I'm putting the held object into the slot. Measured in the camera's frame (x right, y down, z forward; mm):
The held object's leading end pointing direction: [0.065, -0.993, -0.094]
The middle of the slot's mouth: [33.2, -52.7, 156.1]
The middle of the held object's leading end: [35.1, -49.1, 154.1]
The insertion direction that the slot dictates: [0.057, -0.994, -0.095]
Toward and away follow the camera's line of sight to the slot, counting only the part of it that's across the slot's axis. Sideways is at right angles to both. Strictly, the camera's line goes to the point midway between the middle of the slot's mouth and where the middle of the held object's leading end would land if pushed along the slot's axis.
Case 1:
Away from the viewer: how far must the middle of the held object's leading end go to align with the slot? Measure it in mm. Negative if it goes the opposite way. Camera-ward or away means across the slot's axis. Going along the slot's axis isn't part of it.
1.8

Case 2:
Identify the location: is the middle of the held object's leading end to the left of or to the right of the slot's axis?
Right

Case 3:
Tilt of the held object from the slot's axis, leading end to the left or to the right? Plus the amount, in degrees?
0°
